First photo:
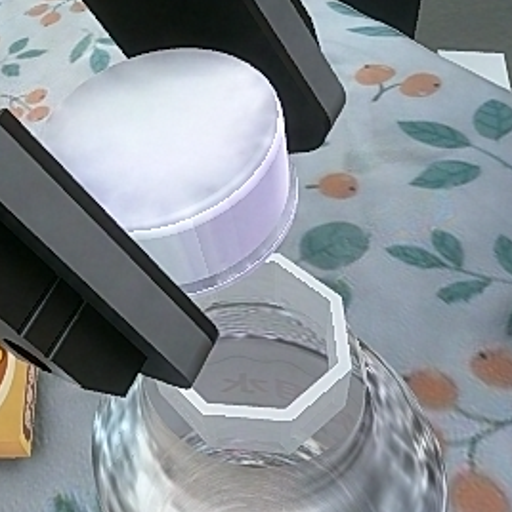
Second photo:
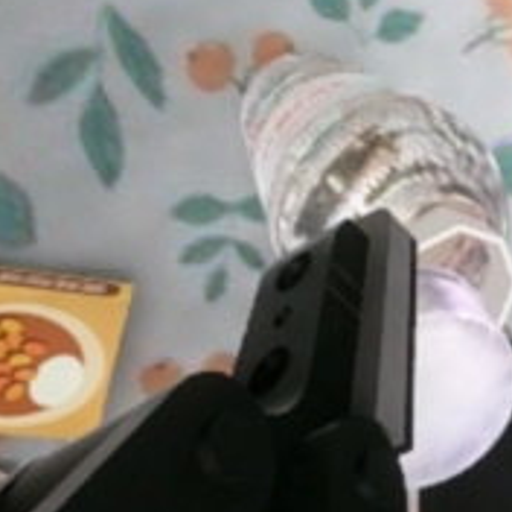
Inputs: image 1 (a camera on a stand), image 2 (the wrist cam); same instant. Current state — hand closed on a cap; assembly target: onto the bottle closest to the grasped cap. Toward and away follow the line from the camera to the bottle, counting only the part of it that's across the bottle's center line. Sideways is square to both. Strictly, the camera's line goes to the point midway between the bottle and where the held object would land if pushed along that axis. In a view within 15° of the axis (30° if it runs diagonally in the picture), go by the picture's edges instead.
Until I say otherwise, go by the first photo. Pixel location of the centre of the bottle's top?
(243, 327)
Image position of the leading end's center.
(170, 199)
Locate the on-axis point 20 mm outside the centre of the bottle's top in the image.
(235, 232)
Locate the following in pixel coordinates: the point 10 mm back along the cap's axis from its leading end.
(151, 150)
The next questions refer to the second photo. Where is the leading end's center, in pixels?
(401, 350)
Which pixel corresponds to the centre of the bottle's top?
(457, 290)
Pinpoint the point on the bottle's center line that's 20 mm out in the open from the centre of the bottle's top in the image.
(501, 343)
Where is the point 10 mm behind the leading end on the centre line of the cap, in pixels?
(421, 390)
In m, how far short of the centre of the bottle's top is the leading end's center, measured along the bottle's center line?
0.0123 m
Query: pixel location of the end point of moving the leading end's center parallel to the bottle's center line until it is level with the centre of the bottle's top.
(383, 316)
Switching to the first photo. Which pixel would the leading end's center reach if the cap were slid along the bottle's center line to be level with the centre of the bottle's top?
(180, 254)
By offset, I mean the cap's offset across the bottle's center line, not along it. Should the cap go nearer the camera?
Yes
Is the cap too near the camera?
No
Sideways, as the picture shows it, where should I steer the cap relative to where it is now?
Further right
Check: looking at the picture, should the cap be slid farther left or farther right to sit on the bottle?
Farther right
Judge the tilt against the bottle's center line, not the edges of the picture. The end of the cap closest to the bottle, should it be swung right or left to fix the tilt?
It should be swung left.
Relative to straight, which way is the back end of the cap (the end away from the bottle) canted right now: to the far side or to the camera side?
Camera side
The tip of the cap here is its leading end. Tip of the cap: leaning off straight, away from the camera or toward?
Away
